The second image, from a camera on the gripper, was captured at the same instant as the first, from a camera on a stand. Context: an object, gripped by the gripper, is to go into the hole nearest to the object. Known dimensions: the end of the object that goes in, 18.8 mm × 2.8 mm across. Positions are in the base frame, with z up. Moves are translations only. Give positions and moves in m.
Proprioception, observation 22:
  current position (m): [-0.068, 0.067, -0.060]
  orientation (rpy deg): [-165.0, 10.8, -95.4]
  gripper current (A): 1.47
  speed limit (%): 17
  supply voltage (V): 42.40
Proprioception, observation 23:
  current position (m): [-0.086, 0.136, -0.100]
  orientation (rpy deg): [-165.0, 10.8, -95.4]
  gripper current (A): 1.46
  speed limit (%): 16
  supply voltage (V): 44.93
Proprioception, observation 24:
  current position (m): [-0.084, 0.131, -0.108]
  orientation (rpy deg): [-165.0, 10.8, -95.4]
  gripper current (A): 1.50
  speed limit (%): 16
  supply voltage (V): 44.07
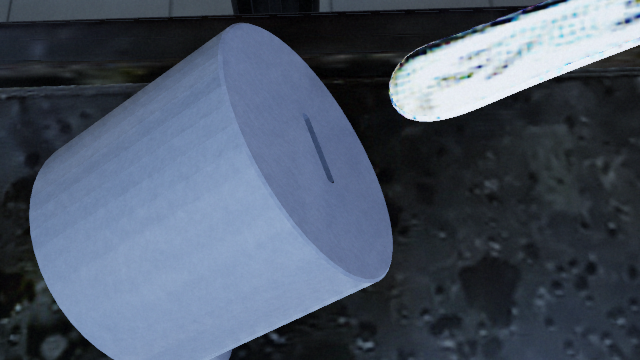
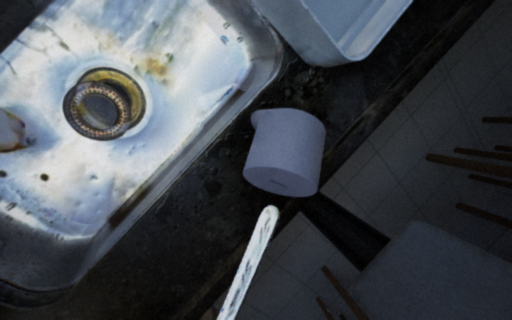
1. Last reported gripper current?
1.50 A

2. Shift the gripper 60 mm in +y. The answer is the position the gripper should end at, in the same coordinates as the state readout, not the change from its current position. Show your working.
Now at [-0.084, 0.131, -0.108]
Move by [0.000, 0.060, 0.000]
x: -0.084 + 0.000 = -0.084
y: 0.131 + 0.060 = 0.191
z: -0.108 + 0.000 = -0.108
Answer: [-0.084, 0.191, -0.108]
